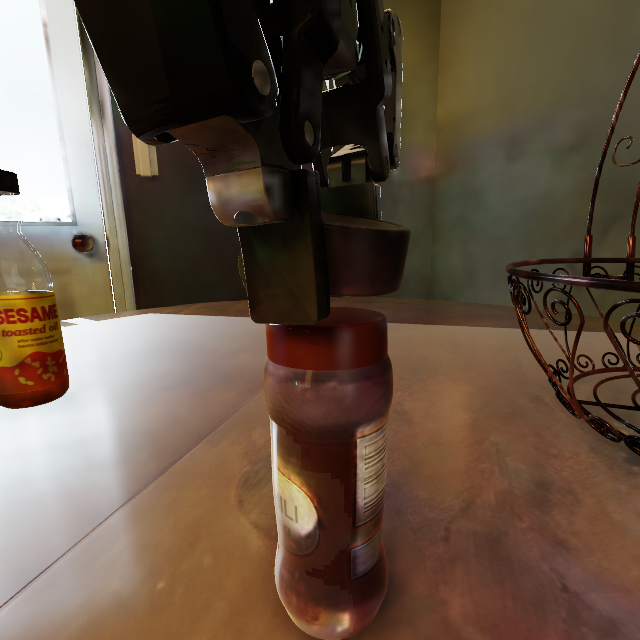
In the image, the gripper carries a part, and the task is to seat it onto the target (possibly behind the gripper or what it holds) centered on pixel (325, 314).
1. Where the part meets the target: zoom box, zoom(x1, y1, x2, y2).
zoom(230, 170, 430, 370)
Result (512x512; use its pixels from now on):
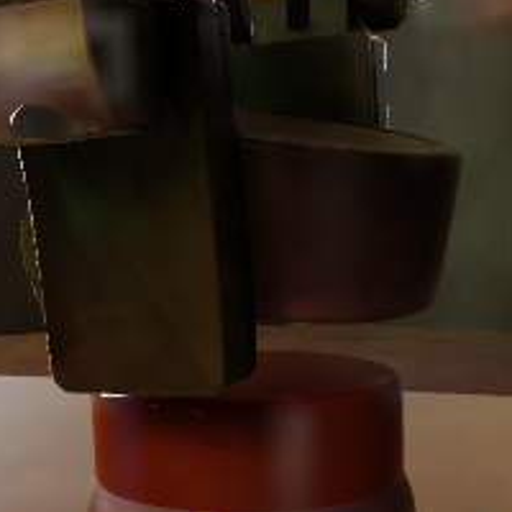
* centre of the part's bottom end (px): (243, 270)
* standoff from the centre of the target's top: 13.2 mm
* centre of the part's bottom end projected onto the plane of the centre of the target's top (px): (245, 369)
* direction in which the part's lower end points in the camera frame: [-0.11, 0.93, 0.34]
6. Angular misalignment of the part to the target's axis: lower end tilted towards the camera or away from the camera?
away
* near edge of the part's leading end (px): (239, 324)
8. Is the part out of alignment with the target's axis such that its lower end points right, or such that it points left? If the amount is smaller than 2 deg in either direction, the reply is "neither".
left
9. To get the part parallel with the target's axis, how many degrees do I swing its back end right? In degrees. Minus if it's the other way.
-8
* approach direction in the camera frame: [0.02, 0.98, 0.20]
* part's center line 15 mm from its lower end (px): (257, 153)
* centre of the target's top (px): (245, 369)
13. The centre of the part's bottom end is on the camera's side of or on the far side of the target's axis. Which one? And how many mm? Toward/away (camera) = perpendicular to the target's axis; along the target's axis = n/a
far side, 0.2 mm
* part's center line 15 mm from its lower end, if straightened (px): (241, 152)
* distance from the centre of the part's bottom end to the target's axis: 0.2 mm
